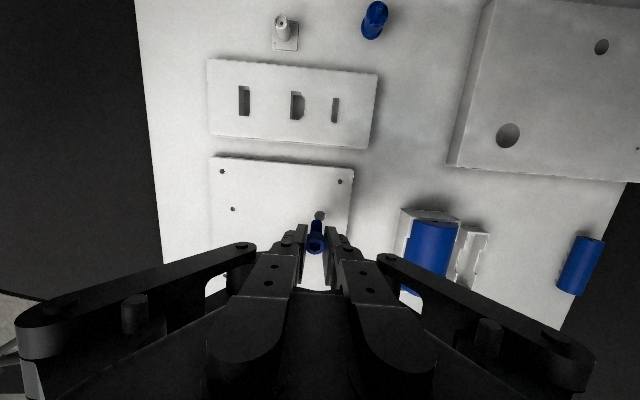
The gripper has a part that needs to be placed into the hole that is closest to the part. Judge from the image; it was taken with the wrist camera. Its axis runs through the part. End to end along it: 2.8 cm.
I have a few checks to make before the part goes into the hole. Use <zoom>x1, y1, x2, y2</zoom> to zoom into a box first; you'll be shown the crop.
<zoom>260, 190, 360, 290</zoom>
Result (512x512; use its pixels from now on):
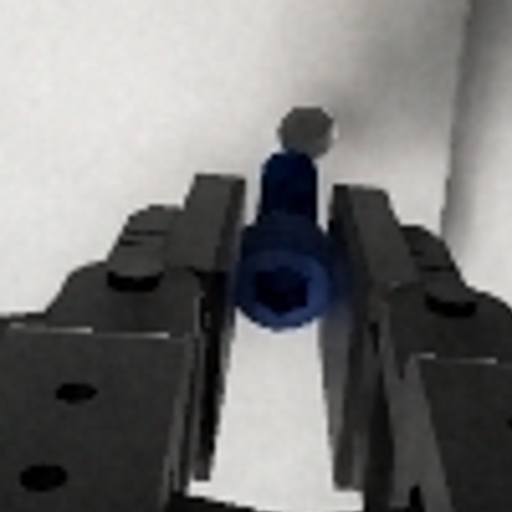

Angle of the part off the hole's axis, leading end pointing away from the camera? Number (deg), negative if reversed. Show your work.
If it were straight, the part would be seen about 21° from end-on
It's seen about 31° from end-on
Its rear end leans 31 - 21 = 10° further from the camera, so its leading end points nearer to the camera
Final answer: -10

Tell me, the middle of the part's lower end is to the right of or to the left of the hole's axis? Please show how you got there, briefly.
Leading end at [289, 171], hole at [307, 133]
Gap along the axis ≈ 10.5 mm
Pushed straight in, it lands at [290, 147]
Its miss has a component of 16.5 px to the left
Scale that way ≈ 6.35 px/mm
Offset = 16.5 / 6.35 = 2.6 mm
Final answer: left

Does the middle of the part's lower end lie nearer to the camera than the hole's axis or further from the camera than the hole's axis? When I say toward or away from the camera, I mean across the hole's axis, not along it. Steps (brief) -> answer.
Leading end at [289, 171], hole at [307, 133]
Gap along the axis ≈ 10.5 mm
Pushed straight in, it lands at [290, 147]
Its miss has a component of 14.8 px further from the camera
Scale that way ≈ 6.03 px/mm
Offset = 14.8 / 6.03 = 2.5 mm
Final answer: further

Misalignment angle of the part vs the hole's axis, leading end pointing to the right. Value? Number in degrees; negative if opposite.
1

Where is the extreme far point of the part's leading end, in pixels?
[289, 195]

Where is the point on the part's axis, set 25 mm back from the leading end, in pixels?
[282, 275]

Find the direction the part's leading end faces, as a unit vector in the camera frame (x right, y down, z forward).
[0.02, -0.42, 0.91]

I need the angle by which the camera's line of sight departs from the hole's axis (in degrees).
19°

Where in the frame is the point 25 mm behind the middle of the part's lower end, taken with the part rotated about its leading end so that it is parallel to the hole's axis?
[287, 242]
